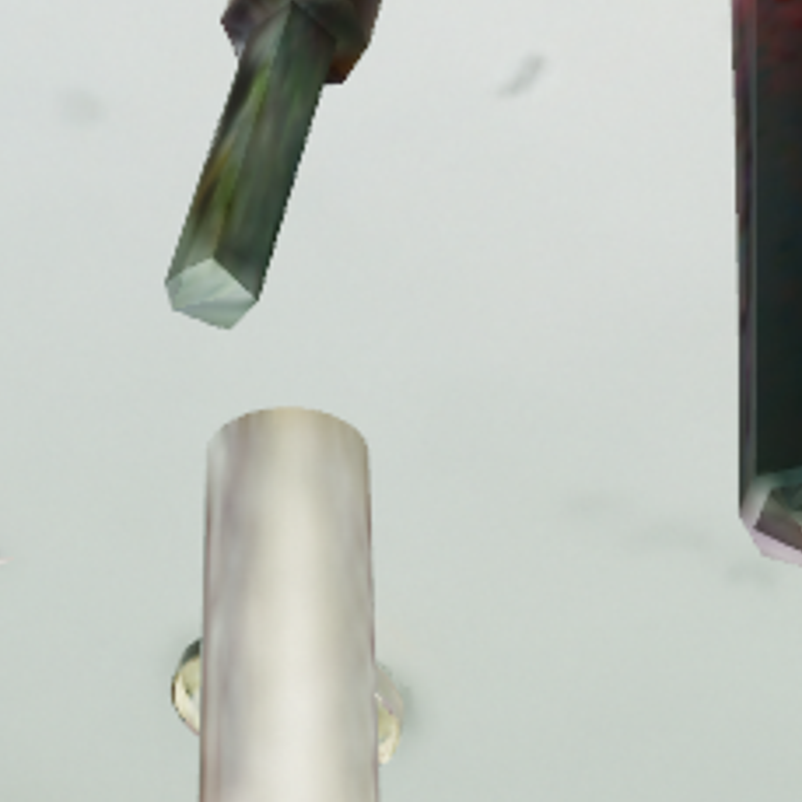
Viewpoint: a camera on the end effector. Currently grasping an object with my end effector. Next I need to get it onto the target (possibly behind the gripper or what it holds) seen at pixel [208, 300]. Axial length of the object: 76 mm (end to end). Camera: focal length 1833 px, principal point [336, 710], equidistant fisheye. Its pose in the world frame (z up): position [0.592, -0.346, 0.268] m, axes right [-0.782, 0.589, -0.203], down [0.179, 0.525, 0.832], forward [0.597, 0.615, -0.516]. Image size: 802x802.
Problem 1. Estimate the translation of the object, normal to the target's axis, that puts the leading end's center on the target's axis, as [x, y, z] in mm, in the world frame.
[18.9, 2.1, 0.0]
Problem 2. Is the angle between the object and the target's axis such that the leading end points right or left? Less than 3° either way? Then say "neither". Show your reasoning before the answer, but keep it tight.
Leading end at [287, 456]
20 mm back along its center line: [288, 688]
If it were straight, that would be at [224, 673]
The difference has a component of 65.6 px right
At about 14.31 px/mm, that's 65.6 / 14.31 = 4.6 mm
Its rear end leans asin(4.6 / 20) = 13° that way, so its leading end points left
Answer: left
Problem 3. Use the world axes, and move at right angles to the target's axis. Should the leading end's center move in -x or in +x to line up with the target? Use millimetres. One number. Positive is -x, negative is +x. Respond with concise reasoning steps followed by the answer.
Move right ≈ -10.2 mm, along [-0.63, 0.78, 0.00]
Move away from the camera ≈ 16.0 mm, along [0.78, 0.63, 0.00]
x: -10.2 × -0.63 + 16.0 × 0.78 = 18.9 mm
Answer: -18.9
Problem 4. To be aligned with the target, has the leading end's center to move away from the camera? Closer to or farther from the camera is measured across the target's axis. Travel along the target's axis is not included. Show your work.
Leading end at [287, 456], target at [208, 300]
Gap along the axis ≈ 27.3 mm
Pushed straight on, it lands at [358, 216]
Its miss has a component of 125.8 px toward the camera
Scale that way ≈ 7.86 px/mm
Offset = 125.8 / 7.86 = 16.0 mm
Answer: yes
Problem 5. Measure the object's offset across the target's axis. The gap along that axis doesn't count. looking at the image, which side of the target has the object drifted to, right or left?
right
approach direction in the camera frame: [0.20, -0.83, 0.52]
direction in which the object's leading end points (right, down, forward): [-0.02, -0.88, 0.47]
